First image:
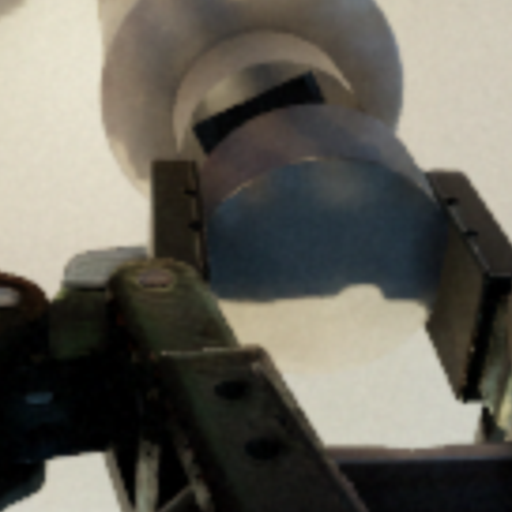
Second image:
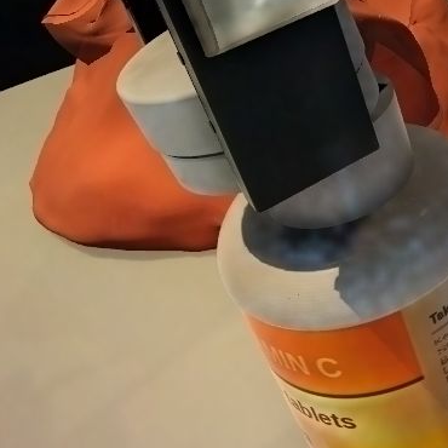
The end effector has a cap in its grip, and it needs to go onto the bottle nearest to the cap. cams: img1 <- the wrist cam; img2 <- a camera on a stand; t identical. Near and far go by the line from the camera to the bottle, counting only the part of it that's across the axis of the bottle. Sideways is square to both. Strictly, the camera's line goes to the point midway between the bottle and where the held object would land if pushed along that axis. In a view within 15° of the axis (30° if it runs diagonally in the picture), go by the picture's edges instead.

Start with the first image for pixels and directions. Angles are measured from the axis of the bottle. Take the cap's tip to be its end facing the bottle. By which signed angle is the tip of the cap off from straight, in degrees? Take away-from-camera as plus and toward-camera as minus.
-3°

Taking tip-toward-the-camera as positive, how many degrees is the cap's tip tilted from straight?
3 degrees

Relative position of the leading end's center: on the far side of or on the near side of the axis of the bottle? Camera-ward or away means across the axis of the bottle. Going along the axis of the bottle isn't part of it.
Far side

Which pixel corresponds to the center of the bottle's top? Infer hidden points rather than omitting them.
(277, 152)

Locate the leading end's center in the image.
(307, 209)

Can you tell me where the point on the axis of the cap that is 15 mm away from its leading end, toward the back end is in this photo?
(319, 260)

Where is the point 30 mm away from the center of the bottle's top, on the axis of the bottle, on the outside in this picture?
(311, 237)

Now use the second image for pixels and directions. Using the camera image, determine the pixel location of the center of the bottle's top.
(314, 108)

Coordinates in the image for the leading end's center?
(278, 124)

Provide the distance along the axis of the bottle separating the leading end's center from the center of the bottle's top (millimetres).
3.2 mm

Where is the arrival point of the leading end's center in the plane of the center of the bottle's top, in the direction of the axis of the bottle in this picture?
(283, 139)

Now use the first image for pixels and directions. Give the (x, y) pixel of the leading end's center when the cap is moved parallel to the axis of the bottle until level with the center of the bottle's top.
(303, 201)

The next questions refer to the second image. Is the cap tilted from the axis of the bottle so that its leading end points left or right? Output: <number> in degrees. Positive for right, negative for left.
5

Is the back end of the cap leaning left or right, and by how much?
Left, 5°
